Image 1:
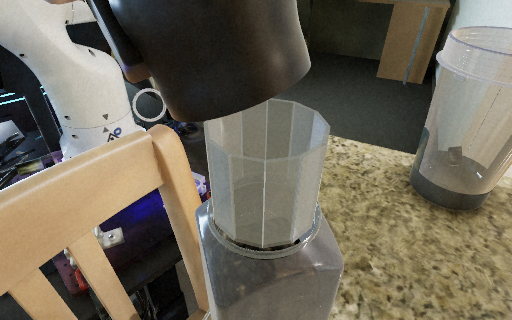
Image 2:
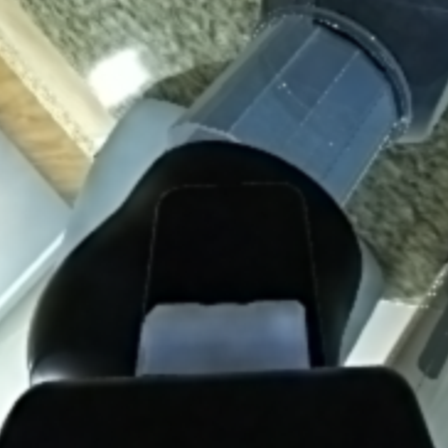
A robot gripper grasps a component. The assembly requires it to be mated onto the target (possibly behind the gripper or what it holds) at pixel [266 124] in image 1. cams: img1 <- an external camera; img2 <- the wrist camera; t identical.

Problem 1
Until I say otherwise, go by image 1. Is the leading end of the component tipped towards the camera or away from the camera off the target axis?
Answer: Towards
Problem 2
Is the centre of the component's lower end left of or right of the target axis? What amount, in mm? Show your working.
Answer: Leading end at [238, 85], target at [266, 124]
Gap along the axis ≈ 10.6 mm
Pushed straight on, it lands at [239, 115]
Its miss has a component of 26.9 px left
Scale that way ≈ 3.03 px/mm
Offset = 26.9 / 3.03 = 8.9 mm
Answer: 8.9 mm left
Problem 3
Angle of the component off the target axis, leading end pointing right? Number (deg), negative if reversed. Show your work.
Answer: Leading end at [238, 85]
20 mm back along its center line: [214, 20]
If it were straight, that would be at [237, 17]
The difference has a component of 23.5 px left
At about 3.55 px/mm, that's 23.5 / 3.55 = 6.6 mm
Its tail end leans asin(6.6 / 20) = 19° that way, so its leading end points right
Answer: 19
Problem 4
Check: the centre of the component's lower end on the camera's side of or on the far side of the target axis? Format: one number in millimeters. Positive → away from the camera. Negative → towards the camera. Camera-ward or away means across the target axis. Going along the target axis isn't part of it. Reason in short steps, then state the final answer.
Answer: Image 1: leading end at [238, 85], target at [266, 124]
Image 2: leading end at [244, 239], target at [237, 193]
Let g be the gap along the axis, d the offset away from image 1's camera, and s the offset to the right in image 1
s ≈ -8.9 mm
In image 1 it looks 12.1 mm out along the axis: 0.87 g + 0.49 d + 0.03 s = 12.1
In image 2 it looks 6.5 mm across the axis (right is positive): 1.0 d - 0.02 s = 6.5
Solving: g = 10.7 mm, d = 6.3 mm
Answer: 6.3
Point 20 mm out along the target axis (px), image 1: [268, 62]
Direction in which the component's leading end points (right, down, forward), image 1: [0.33, 0.81, 0.49]
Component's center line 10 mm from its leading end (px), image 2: [223, 277]
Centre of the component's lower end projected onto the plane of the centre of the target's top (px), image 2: [273, 199]
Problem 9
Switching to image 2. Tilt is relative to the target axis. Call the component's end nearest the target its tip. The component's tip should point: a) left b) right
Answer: b
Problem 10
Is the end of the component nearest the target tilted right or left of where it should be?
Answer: left
